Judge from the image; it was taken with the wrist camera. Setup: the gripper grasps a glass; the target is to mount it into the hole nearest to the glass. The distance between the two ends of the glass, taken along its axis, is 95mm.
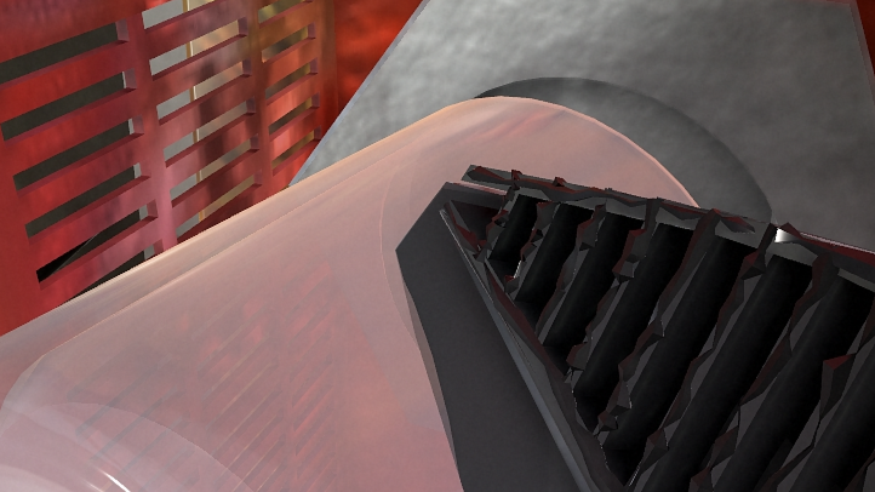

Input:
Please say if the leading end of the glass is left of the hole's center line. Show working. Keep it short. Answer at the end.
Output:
Leading end at (544, 289), hole at (589, 251)
Gap along the axis ≈ 17.0 mm
Pushed straight in, it lands at (557, 240)
Its miss has a component of 34.0 px left
Scale that way ≈ 5.82 px/mm
Offset = 34.0 / 5.82 = 5.8 mm
=> Yes
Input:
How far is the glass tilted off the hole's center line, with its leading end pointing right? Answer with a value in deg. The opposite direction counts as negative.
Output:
14
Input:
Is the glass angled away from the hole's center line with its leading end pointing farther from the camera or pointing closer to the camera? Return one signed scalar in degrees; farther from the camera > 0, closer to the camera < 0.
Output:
7
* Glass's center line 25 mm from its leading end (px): (478, 350)
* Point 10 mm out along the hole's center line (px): (584, 280)
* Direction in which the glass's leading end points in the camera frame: [0.47, -0.27, 0.84]
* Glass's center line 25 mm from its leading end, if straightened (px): (518, 384)
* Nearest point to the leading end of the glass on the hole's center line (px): (579, 302)
